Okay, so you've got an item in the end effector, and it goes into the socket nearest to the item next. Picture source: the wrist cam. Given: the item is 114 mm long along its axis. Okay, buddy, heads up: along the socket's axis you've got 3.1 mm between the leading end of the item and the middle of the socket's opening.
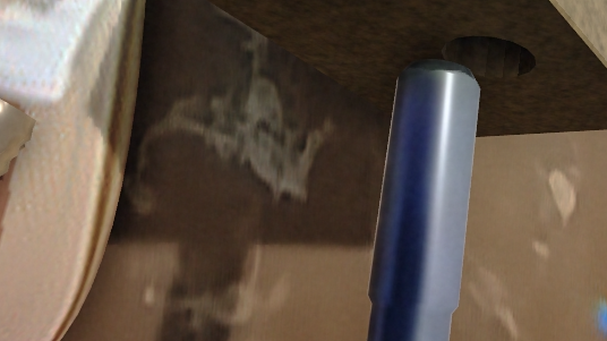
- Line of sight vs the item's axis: 73.1°
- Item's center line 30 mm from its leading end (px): [416, 268]
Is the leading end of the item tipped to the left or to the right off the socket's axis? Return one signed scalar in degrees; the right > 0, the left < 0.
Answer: -1.4
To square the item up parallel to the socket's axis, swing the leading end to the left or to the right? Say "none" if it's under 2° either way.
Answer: none
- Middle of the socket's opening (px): [488, 58]
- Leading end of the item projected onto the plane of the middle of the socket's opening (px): [443, 50]
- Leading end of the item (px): [440, 68]
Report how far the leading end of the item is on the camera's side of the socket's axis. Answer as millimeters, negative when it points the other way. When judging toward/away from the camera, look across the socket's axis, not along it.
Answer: 0
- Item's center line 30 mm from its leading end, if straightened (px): [411, 266]
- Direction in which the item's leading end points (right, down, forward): [0.12, -0.96, 0.23]
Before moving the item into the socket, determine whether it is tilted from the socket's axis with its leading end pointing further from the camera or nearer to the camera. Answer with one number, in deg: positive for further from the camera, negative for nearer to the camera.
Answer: -6.1
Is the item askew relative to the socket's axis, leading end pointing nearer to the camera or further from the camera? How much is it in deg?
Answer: Nearer, 6.1°
